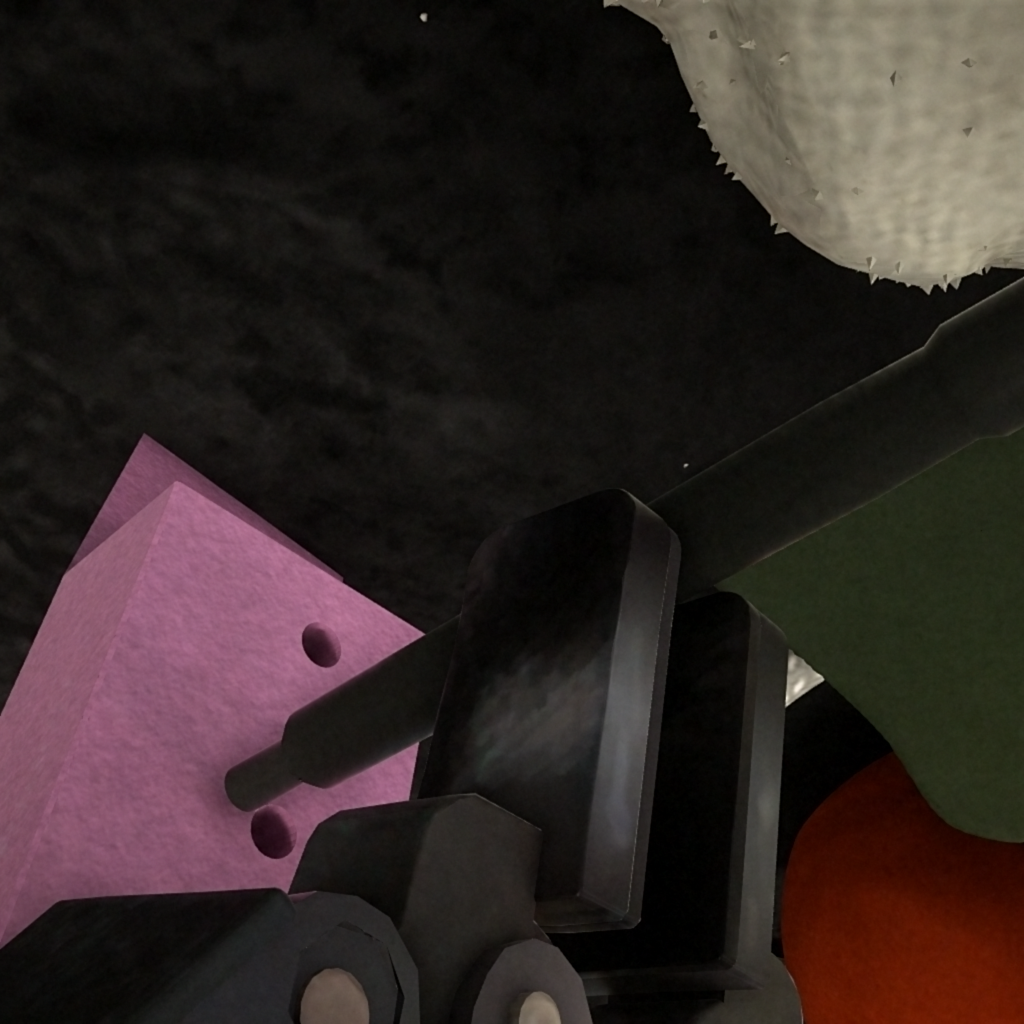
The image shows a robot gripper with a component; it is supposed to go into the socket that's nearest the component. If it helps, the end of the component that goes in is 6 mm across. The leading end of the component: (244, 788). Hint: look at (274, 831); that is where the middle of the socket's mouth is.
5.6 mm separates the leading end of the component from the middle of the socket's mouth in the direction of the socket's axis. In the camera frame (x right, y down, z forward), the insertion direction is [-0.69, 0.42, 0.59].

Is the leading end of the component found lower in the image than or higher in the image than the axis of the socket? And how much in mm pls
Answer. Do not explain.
higher, 6.4 mm

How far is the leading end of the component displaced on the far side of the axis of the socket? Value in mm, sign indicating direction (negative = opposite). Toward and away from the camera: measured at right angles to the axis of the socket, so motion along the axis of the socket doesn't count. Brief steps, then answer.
Leading end at (244, 788), socket at (274, 831)
Gap along the axis ≈ 5.6 mm
Pushed straight in, it lands at (219, 801)
Its miss has a component of 38.0 px to the near side
Scale that way ≈ 6.65 px/mm
Offset = 38.0 / 6.65 = 5.7 mm
Answer: -5.7

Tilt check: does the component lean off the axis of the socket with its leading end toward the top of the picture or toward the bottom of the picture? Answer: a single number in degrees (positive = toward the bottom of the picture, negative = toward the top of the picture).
2

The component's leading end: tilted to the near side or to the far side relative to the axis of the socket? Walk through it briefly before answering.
Leading end at (244, 788)
50 mm back along its center line: (558, 612)
If it were straight, that would be at (529, 641)
The difference has a component of 43.6 px to the far side
At about 6.05 px/mm, that's 43.6 / 6.05 = 7.2 mm
Its back end leans asin(7.2 / 50) = 8° that way, so its leading end points to the near side
Answer: near side

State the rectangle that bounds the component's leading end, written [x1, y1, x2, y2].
[224, 765, 263, 812]

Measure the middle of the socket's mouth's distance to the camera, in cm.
16.1 cm

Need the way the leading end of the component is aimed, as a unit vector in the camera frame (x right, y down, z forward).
[-0.75, 0.47, 0.46]
